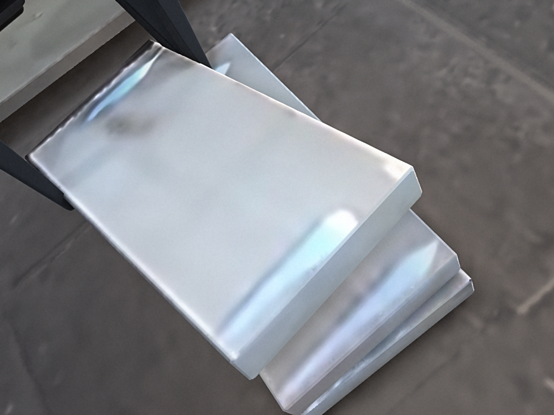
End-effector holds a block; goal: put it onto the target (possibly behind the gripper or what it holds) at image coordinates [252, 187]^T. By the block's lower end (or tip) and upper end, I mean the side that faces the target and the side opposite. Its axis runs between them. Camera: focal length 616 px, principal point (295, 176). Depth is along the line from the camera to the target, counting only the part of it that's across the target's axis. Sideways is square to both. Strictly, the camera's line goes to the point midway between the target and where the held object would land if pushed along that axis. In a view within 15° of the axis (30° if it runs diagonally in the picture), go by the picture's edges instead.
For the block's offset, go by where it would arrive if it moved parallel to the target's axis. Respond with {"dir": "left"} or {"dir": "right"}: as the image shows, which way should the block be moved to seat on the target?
{"dir": "right"}

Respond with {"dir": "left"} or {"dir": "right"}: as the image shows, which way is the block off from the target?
{"dir": "left"}

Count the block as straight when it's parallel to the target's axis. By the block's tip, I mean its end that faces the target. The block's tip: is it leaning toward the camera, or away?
toward

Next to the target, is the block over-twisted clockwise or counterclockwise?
counterclockwise
